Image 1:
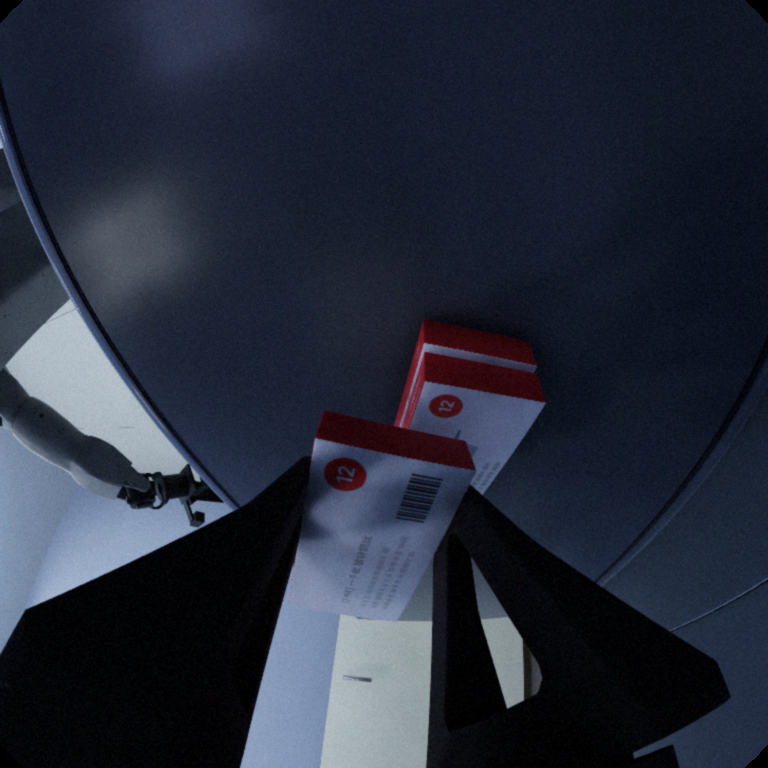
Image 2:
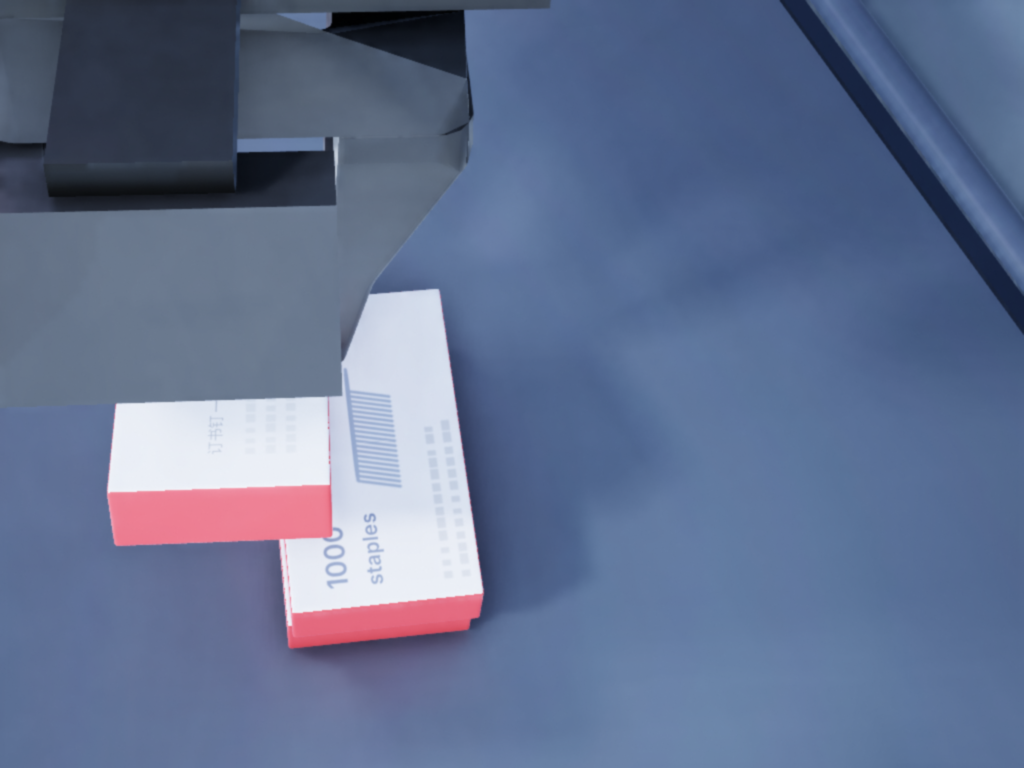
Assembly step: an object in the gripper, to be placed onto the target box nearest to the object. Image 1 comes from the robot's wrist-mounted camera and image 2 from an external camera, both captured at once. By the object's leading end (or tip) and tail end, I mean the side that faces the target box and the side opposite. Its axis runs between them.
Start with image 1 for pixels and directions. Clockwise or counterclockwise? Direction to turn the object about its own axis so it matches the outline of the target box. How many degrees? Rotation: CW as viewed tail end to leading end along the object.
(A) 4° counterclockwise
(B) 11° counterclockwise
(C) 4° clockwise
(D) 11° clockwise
A
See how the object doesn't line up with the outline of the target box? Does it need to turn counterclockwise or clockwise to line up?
counterclockwise
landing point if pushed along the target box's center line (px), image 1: (374, 455)
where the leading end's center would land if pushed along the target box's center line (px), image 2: (235, 464)
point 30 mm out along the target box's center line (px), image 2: (371, 369)
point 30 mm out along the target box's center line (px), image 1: (455, 547)
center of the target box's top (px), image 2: (369, 442)
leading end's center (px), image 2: (228, 407)
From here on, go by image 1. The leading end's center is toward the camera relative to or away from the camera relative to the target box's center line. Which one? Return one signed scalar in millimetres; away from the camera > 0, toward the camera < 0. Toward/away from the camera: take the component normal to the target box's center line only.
-3.2
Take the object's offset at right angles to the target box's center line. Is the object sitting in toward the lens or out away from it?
in
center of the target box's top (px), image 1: (452, 463)
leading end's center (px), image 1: (366, 522)
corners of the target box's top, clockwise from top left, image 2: (260, 299), (441, 285), (486, 595), (290, 616)
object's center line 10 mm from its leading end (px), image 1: (365, 547)
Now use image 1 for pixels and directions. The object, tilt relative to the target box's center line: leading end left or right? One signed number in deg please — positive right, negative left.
-5
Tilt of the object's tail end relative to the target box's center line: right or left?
right
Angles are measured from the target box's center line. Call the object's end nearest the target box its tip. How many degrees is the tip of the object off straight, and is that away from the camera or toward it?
20°, away from the camera
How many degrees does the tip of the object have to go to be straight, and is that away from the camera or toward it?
20°, toward the camera
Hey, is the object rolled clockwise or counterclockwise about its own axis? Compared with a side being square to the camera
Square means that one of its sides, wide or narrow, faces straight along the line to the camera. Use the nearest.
clockwise
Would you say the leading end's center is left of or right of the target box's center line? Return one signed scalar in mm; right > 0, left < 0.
-26.0
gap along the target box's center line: 24.2 mm
